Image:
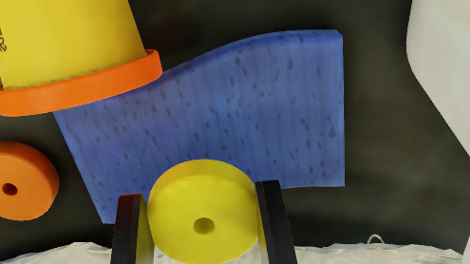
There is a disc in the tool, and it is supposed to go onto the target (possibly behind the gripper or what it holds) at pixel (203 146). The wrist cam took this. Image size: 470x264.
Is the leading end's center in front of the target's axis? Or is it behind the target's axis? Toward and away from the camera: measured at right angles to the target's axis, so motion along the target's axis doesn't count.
behind
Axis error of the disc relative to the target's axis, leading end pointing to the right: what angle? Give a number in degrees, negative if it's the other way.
-1
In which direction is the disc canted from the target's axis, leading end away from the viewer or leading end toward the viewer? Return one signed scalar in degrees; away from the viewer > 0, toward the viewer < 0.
1
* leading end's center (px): (203, 204)
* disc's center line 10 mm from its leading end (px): (204, 224)
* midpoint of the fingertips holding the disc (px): (201, 200)
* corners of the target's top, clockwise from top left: (38, 102), (341, 23), (352, 186), (106, 233)
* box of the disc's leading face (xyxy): [148, 157, 258, 244]
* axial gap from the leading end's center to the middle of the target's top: 29.8 mm
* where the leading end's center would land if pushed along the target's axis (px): (204, 156)
